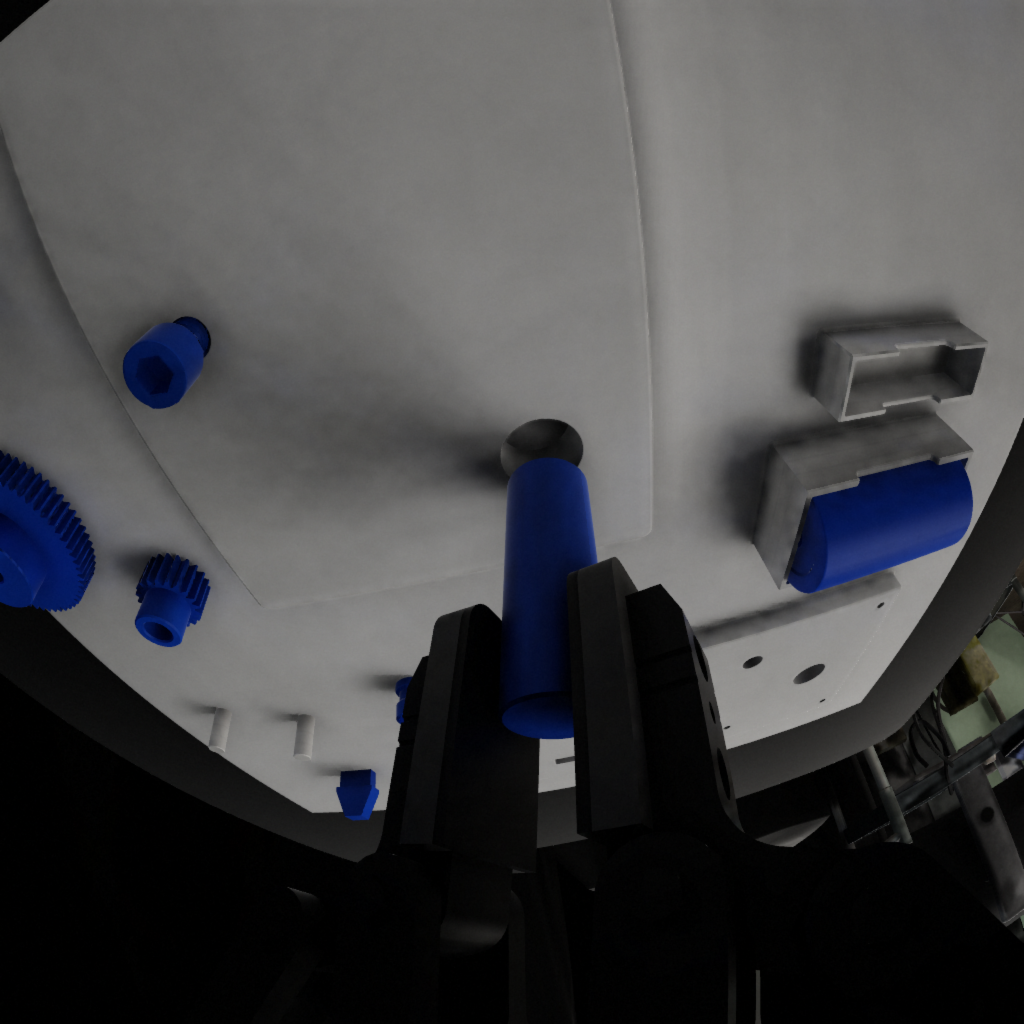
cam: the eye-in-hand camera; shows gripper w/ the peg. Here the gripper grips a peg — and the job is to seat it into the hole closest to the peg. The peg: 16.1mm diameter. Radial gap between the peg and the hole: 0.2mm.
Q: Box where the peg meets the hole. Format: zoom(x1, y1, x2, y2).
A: zoom(360, 310, 790, 740)
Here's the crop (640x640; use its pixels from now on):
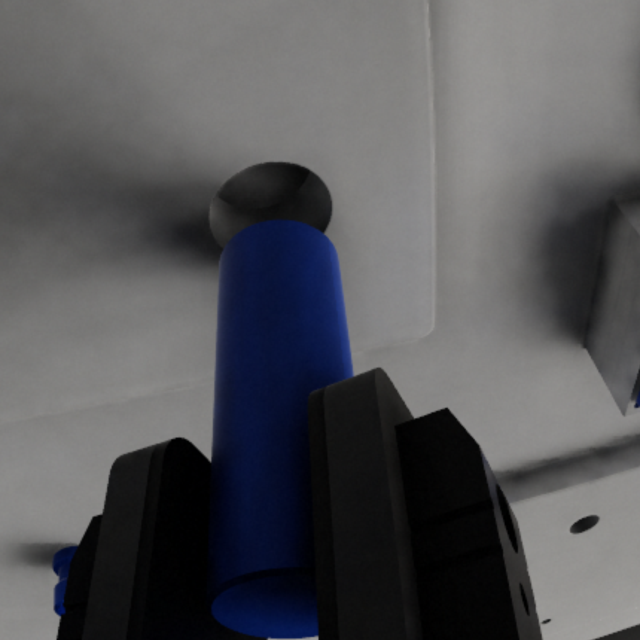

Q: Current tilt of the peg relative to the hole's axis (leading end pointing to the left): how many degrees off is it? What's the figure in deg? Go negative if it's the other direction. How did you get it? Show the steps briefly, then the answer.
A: Leading end at (279, 264)
30 mm back along its center line: (286, 447)
If it were straight, that would be at (321, 441)
The difference has a component of 35.5 px to the left
At about 9.32 px/mm, that's 35.5 / 9.32 = 3.8 mm
Its tail end leans asin(3.8 / 30) = 7° that way, so its leading end points to the right
Answer: -7

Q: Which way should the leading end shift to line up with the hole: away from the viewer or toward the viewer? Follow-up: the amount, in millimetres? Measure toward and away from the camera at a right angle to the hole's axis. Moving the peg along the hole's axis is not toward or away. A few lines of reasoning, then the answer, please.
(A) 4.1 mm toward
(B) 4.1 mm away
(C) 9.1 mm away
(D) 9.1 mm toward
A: Leading end at (279, 264), hole at (271, 215)
Gap along the axis ≈ 5.8 mm
Pushed straight in, it lands at (272, 238)
Its miss has a component of 23.3 px away from the viewer
Scale that way ≈ 5.73 px/mm
Offset = 23.3 / 5.73 = 4.1 mm
Answer: A
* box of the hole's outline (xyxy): [210, 162, 331, 262]
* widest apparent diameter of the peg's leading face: 119 px
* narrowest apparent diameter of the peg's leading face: 90 px
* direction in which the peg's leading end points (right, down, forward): [0.02, -0.69, 0.73]
